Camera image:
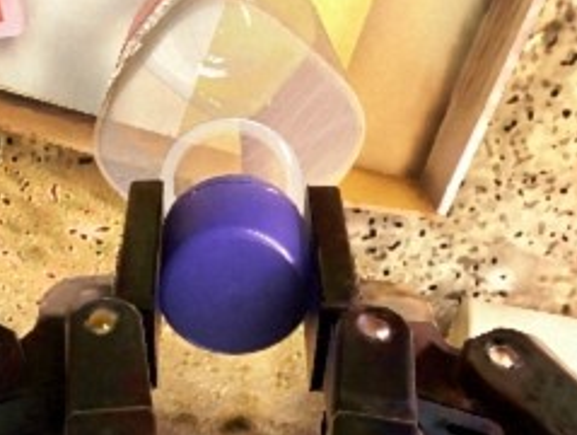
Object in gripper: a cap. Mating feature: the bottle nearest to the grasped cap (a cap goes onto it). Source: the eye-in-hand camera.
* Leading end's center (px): (233, 235)
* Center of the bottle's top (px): (231, 221)
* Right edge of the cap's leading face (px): (305, 233)
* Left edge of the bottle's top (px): (177, 223)
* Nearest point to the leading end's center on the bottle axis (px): (232, 239)
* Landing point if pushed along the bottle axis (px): (232, 217)

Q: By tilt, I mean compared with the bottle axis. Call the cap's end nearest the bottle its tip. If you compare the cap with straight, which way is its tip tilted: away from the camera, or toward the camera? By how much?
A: Toward the camera, 4 degrees

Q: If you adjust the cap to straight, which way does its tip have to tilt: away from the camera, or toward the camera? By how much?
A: Away from the camera, 4 degrees
